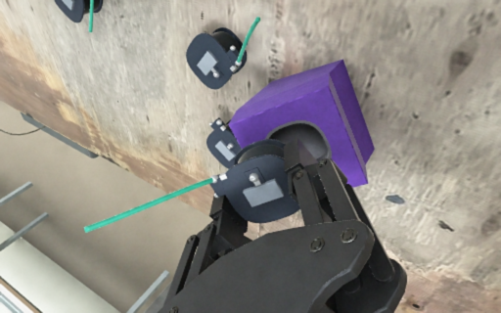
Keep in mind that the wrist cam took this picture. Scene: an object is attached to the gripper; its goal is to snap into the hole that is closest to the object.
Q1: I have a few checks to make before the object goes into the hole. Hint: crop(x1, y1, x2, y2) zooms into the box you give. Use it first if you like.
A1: crop(170, 60, 360, 250)
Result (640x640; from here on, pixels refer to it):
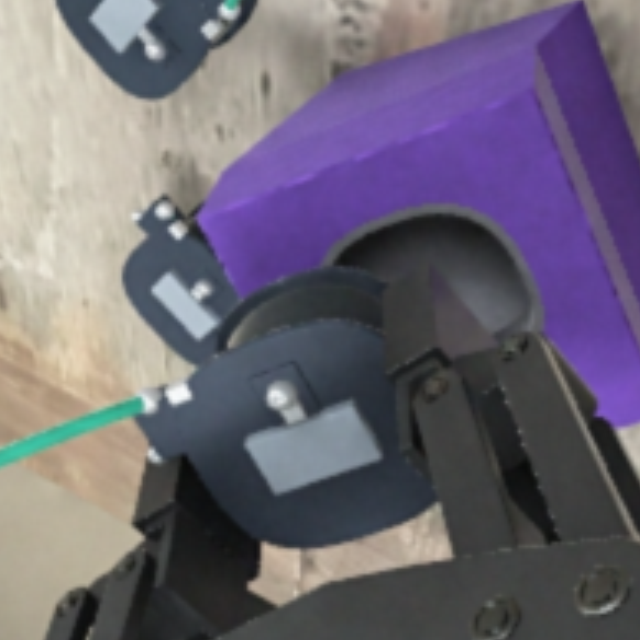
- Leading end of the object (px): [326, 361]
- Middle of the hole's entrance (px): [428, 306]
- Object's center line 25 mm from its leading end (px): [311, 458]
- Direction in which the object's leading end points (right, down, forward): [0.12, -0.49, 0.86]
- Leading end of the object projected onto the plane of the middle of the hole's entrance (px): [346, 292]
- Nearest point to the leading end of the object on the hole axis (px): [416, 377]
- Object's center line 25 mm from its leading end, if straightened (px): [297, 459]
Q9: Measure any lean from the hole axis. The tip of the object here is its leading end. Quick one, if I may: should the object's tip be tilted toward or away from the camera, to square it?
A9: Toward
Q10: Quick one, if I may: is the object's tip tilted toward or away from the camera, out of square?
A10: Away
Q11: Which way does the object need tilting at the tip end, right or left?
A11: Right
